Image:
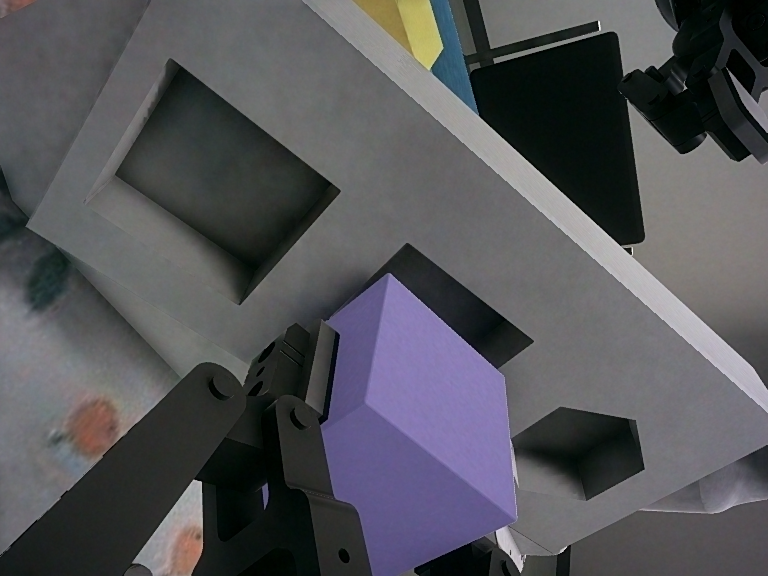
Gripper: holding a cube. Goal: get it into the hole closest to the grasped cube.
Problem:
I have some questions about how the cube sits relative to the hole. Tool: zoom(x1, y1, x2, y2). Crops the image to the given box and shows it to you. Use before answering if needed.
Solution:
zoom(70, 70, 510, 510)
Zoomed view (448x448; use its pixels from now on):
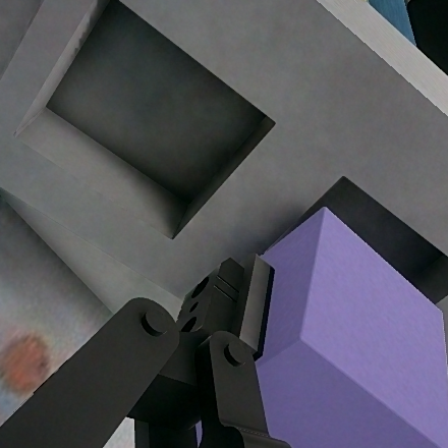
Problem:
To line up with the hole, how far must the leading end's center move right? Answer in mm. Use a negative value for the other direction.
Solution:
7
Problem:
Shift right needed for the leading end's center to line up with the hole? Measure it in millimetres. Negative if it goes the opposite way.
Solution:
7
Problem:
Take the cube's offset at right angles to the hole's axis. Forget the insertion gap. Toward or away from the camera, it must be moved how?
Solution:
Toward the camera
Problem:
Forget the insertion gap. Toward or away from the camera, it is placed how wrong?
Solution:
Too far away from the camera
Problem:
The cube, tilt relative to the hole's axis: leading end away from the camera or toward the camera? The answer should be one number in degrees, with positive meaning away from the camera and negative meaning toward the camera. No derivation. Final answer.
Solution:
0
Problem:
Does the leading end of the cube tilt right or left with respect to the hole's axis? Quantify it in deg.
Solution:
2° right
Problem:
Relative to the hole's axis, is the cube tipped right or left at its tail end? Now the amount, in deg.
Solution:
2° left
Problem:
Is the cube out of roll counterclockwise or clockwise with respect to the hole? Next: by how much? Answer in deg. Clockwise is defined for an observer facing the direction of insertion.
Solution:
5° clockwise
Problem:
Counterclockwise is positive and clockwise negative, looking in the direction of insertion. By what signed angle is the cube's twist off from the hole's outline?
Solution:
-5°
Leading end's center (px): (324, 303)
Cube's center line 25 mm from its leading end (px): (315, 365)
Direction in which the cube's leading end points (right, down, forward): [0.11, -0.56, 0.82]
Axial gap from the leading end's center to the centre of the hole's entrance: 4 mm
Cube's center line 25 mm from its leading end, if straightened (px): (318, 366)
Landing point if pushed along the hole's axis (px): (325, 295)
